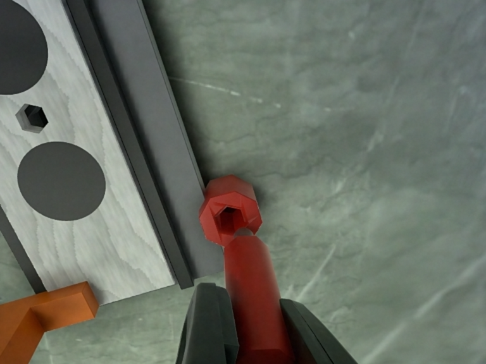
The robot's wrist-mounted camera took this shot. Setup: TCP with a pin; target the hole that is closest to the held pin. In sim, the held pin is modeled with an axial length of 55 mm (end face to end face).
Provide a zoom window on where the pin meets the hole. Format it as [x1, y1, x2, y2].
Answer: [180, 170, 300, 290]
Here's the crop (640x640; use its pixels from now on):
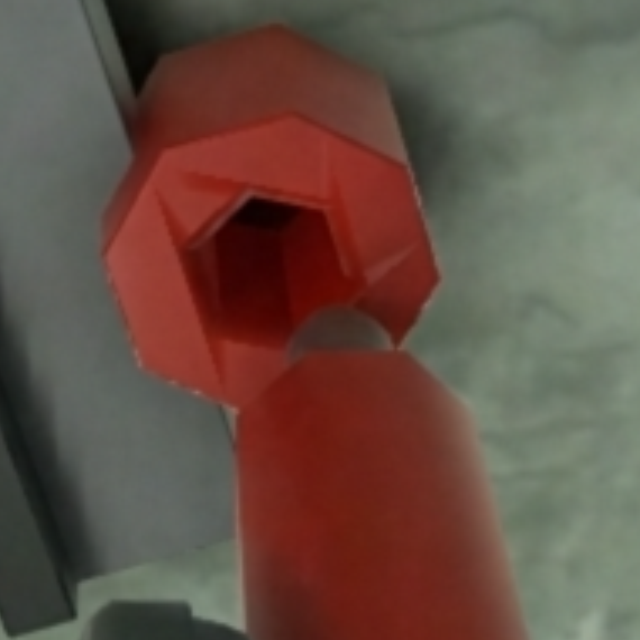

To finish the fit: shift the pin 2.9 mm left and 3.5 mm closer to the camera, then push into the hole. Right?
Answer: Yes. It's already straight, so go ahead.

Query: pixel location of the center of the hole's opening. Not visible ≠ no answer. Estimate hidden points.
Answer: (273, 270)

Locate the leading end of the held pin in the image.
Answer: (335, 332)

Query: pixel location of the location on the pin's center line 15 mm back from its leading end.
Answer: (356, 473)

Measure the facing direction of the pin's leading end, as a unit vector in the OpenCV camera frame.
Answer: [-0.07, -0.36, 0.93]

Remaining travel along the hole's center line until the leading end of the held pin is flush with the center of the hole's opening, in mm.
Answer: 2.0 mm

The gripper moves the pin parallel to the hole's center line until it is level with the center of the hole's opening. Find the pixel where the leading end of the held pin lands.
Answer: (332, 316)
